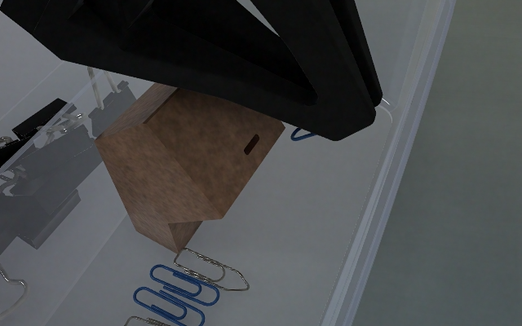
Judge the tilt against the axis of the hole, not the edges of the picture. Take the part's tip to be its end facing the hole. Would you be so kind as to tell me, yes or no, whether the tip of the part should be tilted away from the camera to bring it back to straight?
Yes

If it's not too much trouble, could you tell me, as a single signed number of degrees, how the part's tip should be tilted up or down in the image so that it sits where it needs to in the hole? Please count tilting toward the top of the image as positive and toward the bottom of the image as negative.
+4°
